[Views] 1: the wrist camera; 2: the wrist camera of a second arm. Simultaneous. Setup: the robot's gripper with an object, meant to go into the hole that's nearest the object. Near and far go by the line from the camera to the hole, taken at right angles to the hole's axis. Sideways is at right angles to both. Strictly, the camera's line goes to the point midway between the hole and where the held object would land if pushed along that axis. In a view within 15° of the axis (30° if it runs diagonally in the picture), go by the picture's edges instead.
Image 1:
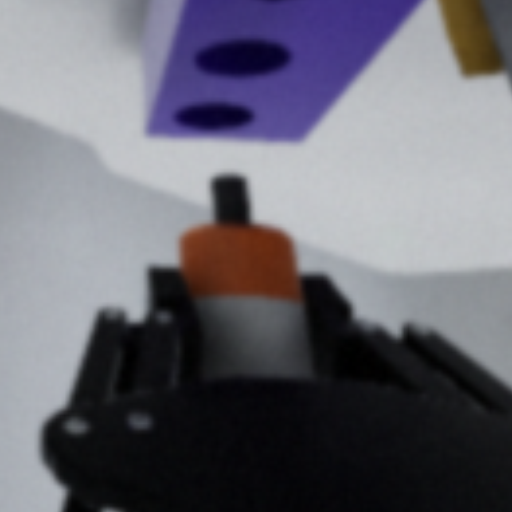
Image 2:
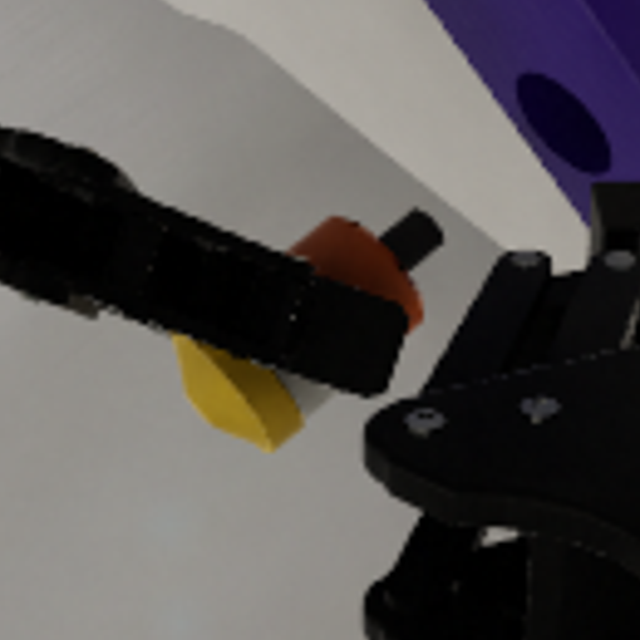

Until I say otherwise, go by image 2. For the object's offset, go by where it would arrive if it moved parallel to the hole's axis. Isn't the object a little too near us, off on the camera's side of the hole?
No
